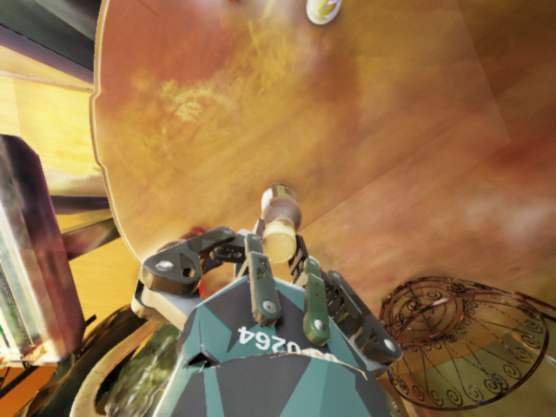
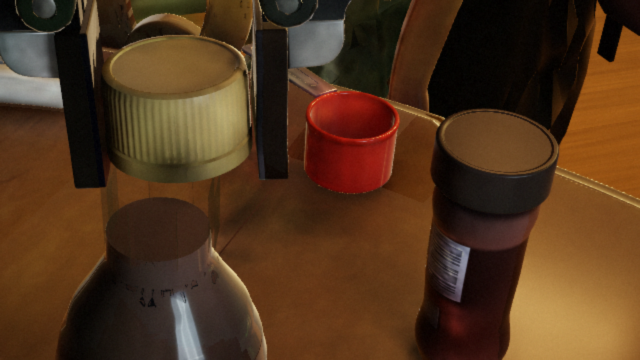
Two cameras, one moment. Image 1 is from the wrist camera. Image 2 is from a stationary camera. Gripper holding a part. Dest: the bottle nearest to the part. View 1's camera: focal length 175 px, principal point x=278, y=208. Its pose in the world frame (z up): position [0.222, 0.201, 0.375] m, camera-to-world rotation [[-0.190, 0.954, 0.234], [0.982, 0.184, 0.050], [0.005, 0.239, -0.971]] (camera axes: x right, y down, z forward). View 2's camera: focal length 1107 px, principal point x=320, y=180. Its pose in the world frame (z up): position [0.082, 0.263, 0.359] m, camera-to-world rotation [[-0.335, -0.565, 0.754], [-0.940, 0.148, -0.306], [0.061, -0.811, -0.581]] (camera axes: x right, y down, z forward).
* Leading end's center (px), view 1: x=278, y=236
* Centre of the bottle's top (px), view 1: x=282, y=233
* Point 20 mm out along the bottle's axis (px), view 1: x=283, y=242
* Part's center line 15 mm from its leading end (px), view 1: x=278, y=244
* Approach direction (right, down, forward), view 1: [0.00, -0.24, 0.97]
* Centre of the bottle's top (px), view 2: x=160, y=179
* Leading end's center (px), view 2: x=180, y=144
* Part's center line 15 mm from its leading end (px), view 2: x=176, y=85
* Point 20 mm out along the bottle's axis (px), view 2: x=158, y=105
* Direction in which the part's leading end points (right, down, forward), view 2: [-0.01, 0.85, 0.53]
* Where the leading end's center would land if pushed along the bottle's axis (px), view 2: x=180, y=174
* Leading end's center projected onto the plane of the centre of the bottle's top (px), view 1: x=278, y=233

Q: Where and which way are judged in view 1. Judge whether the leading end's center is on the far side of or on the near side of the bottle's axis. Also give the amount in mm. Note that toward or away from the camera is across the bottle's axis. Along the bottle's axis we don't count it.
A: Near side, 0.5 mm

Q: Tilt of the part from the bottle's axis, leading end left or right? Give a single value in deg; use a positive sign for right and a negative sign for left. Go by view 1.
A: -1

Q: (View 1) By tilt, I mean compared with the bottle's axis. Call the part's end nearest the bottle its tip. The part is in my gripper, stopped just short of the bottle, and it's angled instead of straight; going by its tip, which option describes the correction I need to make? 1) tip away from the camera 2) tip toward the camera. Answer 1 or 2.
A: 1

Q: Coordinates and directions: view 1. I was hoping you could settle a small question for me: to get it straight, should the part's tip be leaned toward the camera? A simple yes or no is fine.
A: No

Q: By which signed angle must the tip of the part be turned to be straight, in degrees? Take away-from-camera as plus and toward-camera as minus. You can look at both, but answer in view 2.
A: +4°

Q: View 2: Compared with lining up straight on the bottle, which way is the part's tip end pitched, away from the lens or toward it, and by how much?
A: Toward the lens, 4°
